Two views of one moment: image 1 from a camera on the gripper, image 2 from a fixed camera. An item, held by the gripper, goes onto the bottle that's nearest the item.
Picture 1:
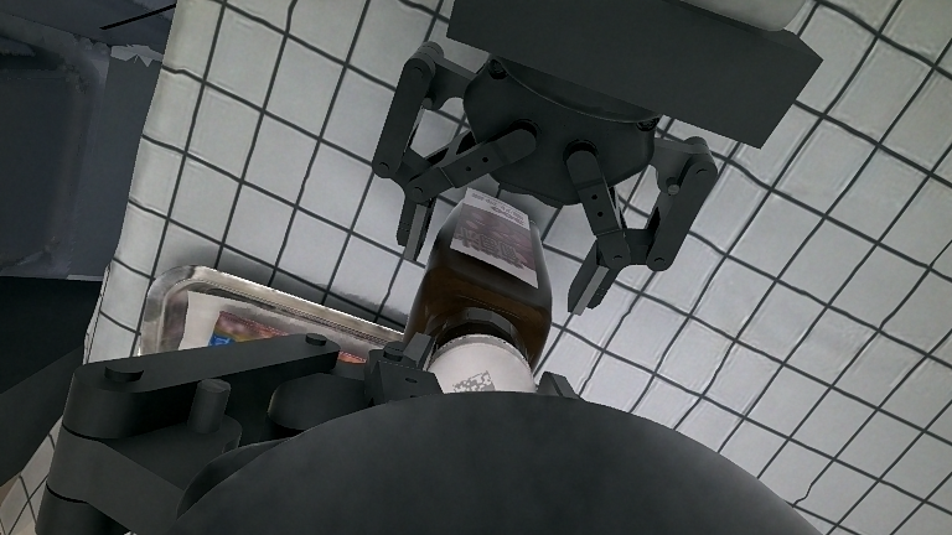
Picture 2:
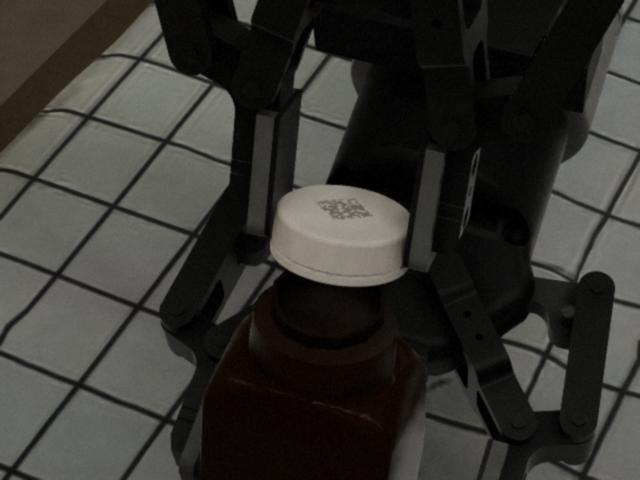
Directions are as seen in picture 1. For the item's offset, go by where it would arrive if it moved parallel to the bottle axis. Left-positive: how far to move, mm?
2.3 mm
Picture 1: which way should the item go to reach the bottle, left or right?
left
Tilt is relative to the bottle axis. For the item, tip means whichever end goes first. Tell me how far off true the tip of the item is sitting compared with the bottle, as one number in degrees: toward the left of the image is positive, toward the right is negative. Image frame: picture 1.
3°
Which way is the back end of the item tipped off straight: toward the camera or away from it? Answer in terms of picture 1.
The back end is tipped toward the camera.
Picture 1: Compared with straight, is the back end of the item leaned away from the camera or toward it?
Toward the camera
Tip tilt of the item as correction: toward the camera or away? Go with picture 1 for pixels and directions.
As correction, the tip should be tilted 17° toward the camera.
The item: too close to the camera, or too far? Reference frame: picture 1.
Too far
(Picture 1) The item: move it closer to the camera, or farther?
Closer
